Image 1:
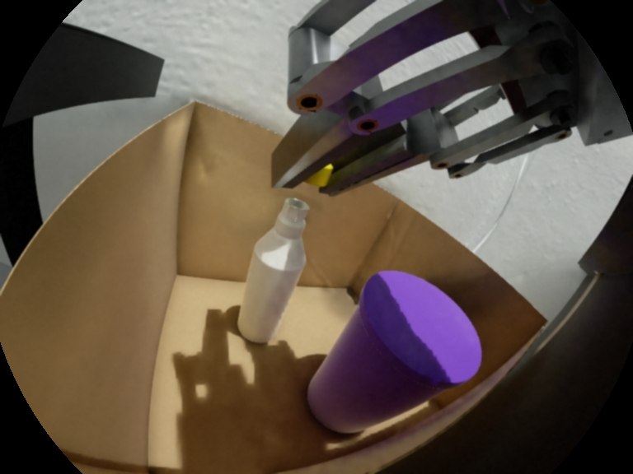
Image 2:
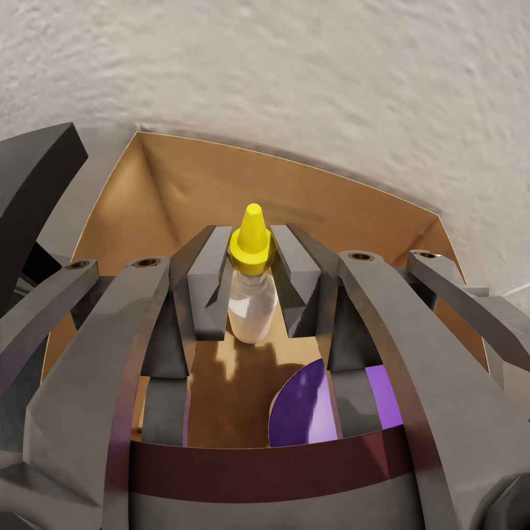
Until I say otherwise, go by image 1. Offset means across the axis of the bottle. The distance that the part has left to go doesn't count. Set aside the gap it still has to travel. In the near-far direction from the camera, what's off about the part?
It's too near the camera.
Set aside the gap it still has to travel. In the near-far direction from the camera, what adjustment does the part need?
Move it farther from the camera.
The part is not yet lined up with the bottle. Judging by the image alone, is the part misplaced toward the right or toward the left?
Toward the right
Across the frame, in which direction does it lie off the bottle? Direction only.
right
